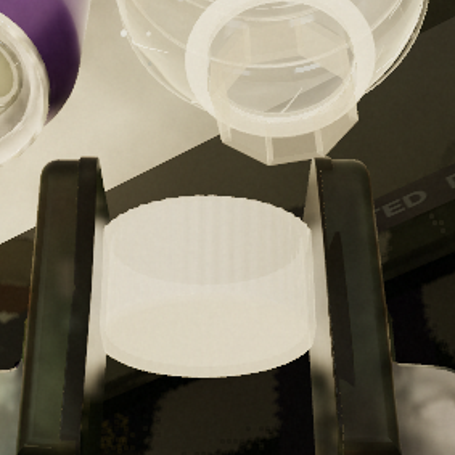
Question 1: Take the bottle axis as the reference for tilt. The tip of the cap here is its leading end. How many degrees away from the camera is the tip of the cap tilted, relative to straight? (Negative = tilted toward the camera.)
-19.1°

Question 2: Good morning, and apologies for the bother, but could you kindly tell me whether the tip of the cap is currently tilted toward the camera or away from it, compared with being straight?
Toward

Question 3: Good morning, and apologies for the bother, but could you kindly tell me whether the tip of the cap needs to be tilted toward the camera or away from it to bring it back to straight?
Away

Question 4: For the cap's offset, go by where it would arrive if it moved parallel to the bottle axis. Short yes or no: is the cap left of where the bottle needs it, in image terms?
Yes

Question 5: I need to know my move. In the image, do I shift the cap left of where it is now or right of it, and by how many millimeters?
Right of it, 12.5 mm

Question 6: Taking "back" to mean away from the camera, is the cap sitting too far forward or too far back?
too far forward

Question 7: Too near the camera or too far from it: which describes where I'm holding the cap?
Too near the camera.

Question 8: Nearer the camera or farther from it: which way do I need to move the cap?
Farther from it.
